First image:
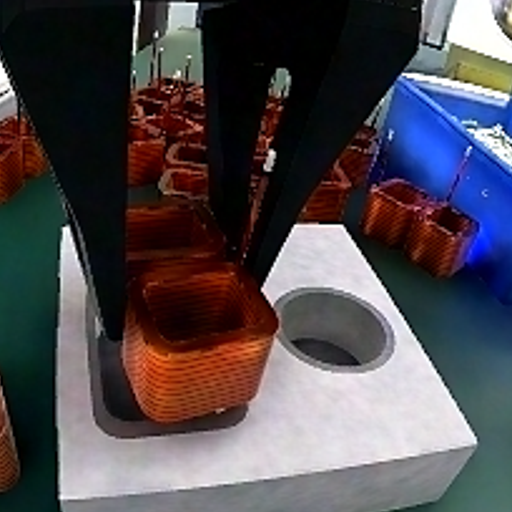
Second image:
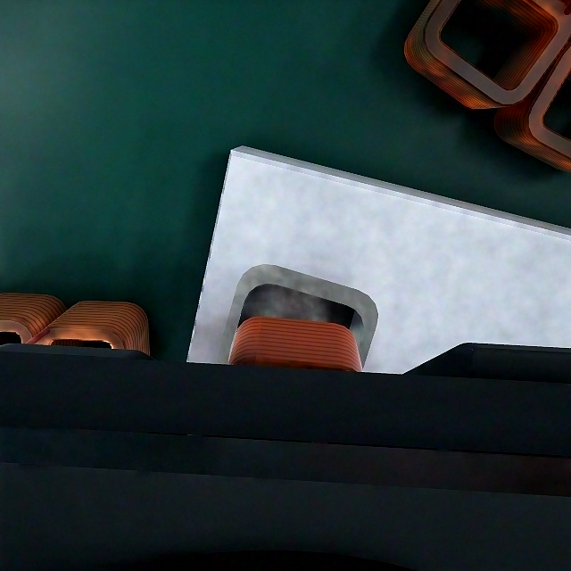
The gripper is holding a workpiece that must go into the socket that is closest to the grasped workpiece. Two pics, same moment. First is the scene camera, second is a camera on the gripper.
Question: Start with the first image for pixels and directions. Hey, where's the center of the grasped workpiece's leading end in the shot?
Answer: [170, 331]
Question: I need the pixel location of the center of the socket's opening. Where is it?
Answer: [156, 336]
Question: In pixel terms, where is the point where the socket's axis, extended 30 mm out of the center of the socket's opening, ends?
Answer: [162, 239]
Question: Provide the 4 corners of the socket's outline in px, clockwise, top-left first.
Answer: [93, 275], [198, 272], [239, 412], [102, 423]
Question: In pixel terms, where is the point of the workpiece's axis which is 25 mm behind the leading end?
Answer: [180, 253]
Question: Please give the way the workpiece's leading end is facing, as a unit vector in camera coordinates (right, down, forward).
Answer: [-0.20, 0.69, 0.70]
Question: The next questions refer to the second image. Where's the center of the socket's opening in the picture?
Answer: [283, 389]
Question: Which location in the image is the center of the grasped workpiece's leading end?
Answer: [290, 411]
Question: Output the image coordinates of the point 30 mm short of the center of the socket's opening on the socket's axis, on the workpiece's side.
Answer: [278, 456]
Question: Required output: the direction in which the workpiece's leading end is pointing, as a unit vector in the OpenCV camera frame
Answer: [0.02, -0.34, 0.94]
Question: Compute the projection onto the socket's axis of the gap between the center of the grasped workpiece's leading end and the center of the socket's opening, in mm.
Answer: 4.4
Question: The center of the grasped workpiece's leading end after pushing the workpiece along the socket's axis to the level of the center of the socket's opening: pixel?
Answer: [291, 403]
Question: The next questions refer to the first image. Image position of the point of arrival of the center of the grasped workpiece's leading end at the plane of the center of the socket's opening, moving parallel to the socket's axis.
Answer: [170, 344]
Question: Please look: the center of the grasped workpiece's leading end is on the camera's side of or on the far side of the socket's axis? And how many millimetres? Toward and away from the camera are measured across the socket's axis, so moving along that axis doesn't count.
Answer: 2.9 mm to the camera's side
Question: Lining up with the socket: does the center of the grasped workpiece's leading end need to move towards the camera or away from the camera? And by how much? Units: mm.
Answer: 2.9 mm away
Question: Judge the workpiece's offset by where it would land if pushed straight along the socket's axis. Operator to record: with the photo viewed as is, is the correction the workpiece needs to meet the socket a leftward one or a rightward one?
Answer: Leftward
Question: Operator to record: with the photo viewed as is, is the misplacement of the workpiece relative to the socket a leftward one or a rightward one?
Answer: Rightward
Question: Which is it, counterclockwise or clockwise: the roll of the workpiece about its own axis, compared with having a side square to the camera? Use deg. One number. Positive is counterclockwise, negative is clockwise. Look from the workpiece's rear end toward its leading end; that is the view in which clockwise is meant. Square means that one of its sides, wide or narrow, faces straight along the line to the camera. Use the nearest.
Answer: 23
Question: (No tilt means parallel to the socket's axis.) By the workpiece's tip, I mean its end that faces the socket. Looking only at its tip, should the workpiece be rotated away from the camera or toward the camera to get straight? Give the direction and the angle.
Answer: Toward the camera, 3°
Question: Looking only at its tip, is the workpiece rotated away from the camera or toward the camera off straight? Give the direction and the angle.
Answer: Away from the camera, 3°
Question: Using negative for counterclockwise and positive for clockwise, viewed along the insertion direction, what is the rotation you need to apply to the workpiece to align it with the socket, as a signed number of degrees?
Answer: +11°
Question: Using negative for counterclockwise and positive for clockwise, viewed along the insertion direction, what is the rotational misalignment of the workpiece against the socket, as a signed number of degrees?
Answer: -11°
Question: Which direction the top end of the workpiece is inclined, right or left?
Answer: It is inclined to the right.
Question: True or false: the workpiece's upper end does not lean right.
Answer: false
